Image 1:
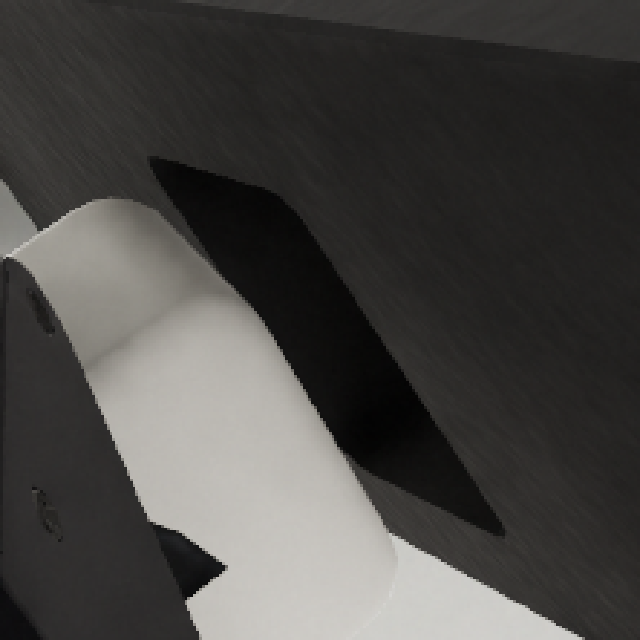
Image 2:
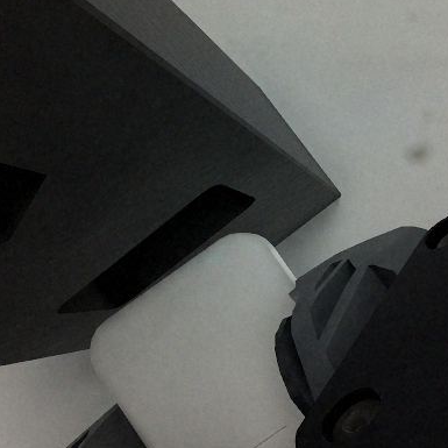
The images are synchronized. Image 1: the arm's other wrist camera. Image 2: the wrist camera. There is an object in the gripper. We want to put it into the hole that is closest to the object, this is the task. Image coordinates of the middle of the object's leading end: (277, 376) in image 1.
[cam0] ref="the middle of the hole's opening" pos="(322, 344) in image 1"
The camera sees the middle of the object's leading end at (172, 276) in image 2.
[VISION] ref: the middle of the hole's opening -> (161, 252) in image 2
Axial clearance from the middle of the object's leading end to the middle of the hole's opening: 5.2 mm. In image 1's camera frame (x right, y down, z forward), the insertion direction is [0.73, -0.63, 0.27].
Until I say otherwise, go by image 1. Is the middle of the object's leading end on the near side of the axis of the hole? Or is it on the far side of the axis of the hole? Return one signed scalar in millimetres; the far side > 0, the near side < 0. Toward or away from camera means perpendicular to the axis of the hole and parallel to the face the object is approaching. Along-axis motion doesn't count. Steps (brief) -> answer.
Image 1: leading end at (277, 376), hole at (322, 344)
Image 2: leading end at (172, 276), hole at (161, 252)
Let g be the gap along the axis, d the offset away from image 1's camera, and s the offset downward in image 1
s ≈ -0.6 mm
In image 1 it looks 4.9 mm out along the axis: 0.96 g + 0.27 d = 4.9
In image 2 it looks -0.9 mm across the axis (right is positive): 0.74 d + 0.67 s = -0.9
Solving: g = 5.3 mm, d = -0.7 mm
Answer: -0.7
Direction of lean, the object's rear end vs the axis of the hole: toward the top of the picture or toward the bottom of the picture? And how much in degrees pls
Up, 7 deg
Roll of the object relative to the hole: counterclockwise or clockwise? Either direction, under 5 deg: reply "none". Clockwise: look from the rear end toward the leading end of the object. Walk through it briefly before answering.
Across its leading end, its midline runs from (192, 235) to (354, 504)
Matched to the hole, that would run from (182, 226) to (365, 515)
So it's rolled about 8° clockwise
Answer: Clockwise
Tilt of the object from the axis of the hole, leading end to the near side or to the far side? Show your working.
If it were straight, the object would be seen about 76° from end-on
It's seen about 84° from end-on
Its rear end leans 84 - 76 = 8° to the far side, so its leading end points to the near side
Answer: Near side
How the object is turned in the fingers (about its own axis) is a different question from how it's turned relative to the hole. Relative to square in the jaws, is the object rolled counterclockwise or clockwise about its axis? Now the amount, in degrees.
Clockwise, 7 deg
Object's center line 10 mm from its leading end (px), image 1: (185, 441)
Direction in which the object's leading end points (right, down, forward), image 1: [0.81, -0.57, 0.12]
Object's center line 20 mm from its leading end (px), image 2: (229, 360)
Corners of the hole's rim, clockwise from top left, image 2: (49, 314), (216, 181), (259, 199), (119, 308)
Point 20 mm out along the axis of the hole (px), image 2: (216, 336)
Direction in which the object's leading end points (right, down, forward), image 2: [-0.57, -0.81, 0.09]
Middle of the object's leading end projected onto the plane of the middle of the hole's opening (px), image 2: (158, 255)
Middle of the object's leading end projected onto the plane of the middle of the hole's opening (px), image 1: (319, 337)
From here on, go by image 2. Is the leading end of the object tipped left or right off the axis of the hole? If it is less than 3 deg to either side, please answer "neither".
neither
